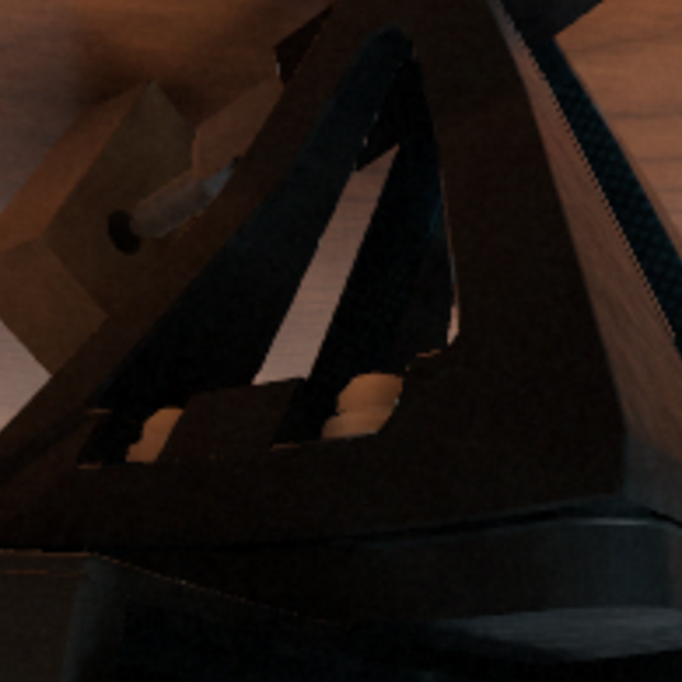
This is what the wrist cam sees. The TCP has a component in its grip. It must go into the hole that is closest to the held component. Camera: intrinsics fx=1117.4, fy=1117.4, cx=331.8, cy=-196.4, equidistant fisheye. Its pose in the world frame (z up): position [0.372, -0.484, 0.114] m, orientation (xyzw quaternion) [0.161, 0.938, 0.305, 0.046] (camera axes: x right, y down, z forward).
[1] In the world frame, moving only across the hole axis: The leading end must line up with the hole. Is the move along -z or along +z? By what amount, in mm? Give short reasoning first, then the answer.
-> Move down in the image ≈ -0.2 mm, along [-0.20, 0.65, 0.74]
Move farther from the camera ≈ 1.5 mm, along [-0.22, 0.70, -0.68]
z: -0.2 × 0.74 + 1.5 × -0.68 = -1.2 mm
=> 1.2 mm -z

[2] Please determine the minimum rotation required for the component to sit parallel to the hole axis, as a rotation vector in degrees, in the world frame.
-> [-4, 11, -1]

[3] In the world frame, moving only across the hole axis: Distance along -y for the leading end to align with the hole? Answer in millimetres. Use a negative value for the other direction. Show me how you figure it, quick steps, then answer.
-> Move down in the image ≈ -0.2 mm, along [-0.20, 0.65, 0.74]
Move farther from the camera ≈ 1.5 mm, along [-0.22, 0.70, -0.68]
y: -0.2 × 0.65 + 1.5 × 0.7 = 0.9 mm
=> -0.9

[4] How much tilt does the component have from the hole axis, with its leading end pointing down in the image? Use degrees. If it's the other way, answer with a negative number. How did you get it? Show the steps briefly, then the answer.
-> Leading end at (134, 229)
10 mm back along its center line: (187, 195)
If it were straight, that would be at (188, 207)
The difference has a component of 11.9 px up in the image
At about 7.43 px/mm, that's 11.9 / 7.43 = 1.6 mm
Its tail end leans asin(1.6 / 10) = 9° that way, so its leading end points down in the image
=> 9

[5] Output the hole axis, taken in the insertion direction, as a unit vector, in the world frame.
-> [0.95, 0.30, 0.00]

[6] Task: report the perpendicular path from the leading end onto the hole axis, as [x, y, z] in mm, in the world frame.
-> [-0.3, 0.9, -1.2]
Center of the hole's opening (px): (124, 232)
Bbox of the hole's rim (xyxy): [107, 209, 141, 255]
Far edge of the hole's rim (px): (138, 226)
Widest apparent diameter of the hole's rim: 48 px
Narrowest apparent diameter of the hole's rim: 30 px
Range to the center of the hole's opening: 16.1 cm
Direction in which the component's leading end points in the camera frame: [-0.77, 0.61, 0.18]
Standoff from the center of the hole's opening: 3.2 mm
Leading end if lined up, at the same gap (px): (140, 225)
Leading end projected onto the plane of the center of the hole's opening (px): (118, 236)
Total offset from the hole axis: 1.5 mm
